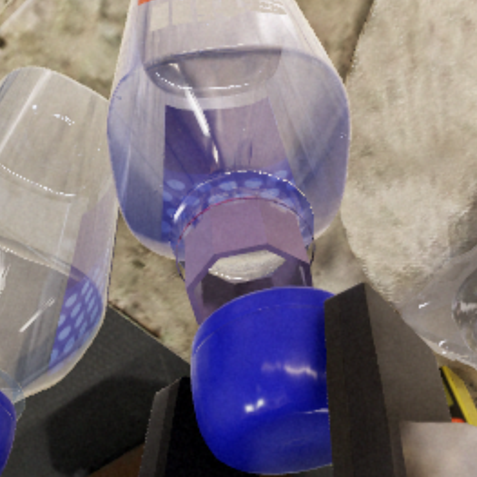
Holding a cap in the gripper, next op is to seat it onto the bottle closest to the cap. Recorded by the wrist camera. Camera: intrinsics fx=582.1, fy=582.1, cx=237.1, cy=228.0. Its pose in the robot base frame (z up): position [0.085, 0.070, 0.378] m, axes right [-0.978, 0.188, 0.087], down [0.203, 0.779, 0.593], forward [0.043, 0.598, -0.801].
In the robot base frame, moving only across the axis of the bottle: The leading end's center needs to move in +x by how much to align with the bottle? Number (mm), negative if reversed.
3.4

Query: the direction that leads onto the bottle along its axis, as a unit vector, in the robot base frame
[0.00, 0.00, -1.00]

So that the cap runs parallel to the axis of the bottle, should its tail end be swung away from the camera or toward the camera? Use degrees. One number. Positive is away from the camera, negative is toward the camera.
-10.5

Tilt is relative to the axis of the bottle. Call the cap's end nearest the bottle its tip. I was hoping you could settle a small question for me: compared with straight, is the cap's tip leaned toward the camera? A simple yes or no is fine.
Yes

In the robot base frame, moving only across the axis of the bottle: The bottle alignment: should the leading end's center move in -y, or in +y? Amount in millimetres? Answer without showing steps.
0.9 mm +y

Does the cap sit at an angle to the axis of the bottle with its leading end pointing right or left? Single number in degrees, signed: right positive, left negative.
-0.3

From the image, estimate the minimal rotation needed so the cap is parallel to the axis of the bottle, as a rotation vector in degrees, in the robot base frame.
[11, 0, 0]

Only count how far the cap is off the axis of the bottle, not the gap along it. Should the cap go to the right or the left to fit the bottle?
It should go to the left.

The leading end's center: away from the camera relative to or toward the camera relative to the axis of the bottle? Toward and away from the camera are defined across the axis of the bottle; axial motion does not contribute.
Toward
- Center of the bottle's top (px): [251, 295]
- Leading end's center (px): [276, 335]
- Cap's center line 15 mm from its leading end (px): [291, 412]
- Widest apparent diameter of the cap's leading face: 171 px
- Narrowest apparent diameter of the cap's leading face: 92 px
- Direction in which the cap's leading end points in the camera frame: [-0.12, -0.73, 0.68]
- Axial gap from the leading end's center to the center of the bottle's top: 12.4 mm
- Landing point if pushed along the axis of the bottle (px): [267, 289]
